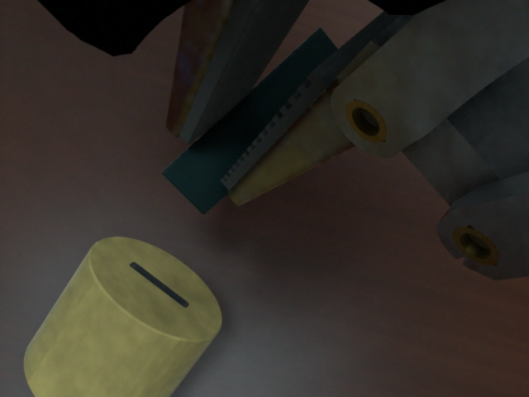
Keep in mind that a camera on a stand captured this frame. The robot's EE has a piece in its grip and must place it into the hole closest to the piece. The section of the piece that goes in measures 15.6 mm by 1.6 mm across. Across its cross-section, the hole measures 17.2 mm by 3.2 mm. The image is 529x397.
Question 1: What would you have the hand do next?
Tilt the piece's tail end 13° to the left and 8° toward the viewer, pivoting on its leading end. Turn it 18° clockwise, as seen from its tail end. Shift the piece 8 mm to the right and 2 mm away from the viewer. Then guide it straight in.
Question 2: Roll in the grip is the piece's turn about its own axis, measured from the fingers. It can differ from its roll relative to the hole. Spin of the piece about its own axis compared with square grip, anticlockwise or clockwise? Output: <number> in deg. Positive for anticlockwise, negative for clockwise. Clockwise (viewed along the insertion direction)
16
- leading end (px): [182, 194]
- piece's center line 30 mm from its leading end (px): [269, 115]
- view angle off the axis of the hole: 62°
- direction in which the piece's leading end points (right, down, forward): [-0.74, 0.66, 0.09]
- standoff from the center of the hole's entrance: 26 mm
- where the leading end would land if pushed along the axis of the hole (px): [130, 270]
